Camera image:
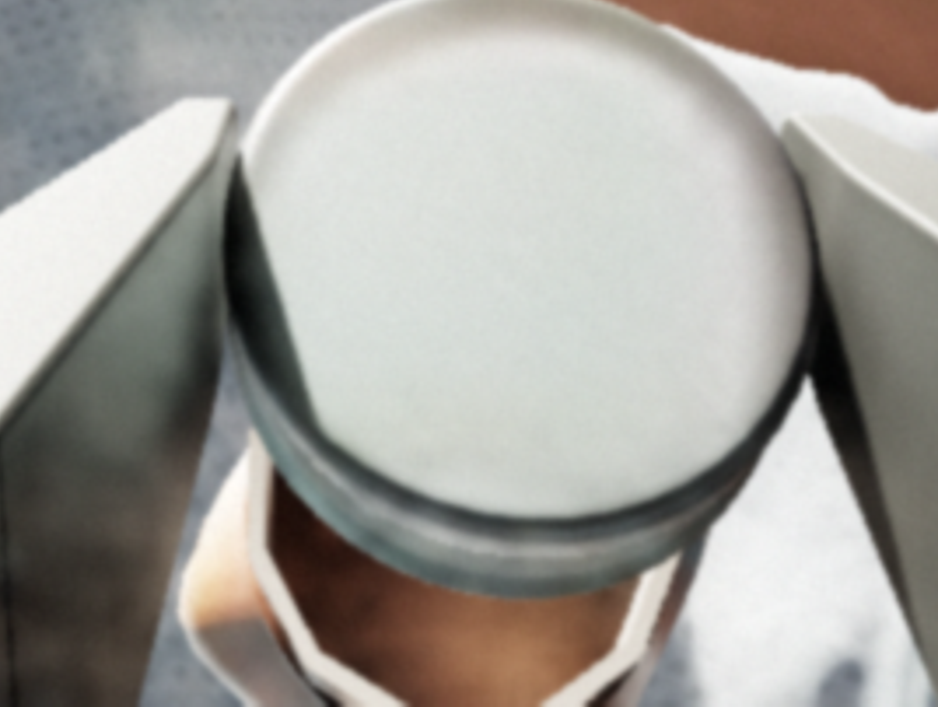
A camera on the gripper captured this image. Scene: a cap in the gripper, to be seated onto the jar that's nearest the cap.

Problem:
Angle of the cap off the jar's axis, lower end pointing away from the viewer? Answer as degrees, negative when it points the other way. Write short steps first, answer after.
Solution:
If it were straight, the cap would be seen about 21° from end-on
It's seen about 25° from end-on
Its top leans 25 - 21 = 4° away from the viewer, so its lower end points toward the viewer
Final answer: -4

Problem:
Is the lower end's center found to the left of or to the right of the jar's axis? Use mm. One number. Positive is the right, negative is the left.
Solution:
+0.4

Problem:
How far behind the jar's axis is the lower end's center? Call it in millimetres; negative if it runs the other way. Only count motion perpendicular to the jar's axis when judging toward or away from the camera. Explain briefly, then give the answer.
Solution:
Lower end at (504, 297), jar at (462, 482)
Gap along the axis ≈ 16.7 mm
Pushed straight on, it lands at (490, 366)
Its miss has a component of 119.1 px away from the viewer
Scale that way ≈ 12.27 px/mm
Offset = 119.1 / 12.27 = 9.7 mm
Final answer: +9.7

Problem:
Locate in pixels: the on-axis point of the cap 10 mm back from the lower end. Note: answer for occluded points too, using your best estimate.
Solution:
(517, 237)

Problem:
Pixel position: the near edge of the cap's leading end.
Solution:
(448, 591)

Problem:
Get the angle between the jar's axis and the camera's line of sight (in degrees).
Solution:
14°

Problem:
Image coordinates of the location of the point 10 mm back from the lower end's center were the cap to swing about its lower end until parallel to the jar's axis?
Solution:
(514, 246)
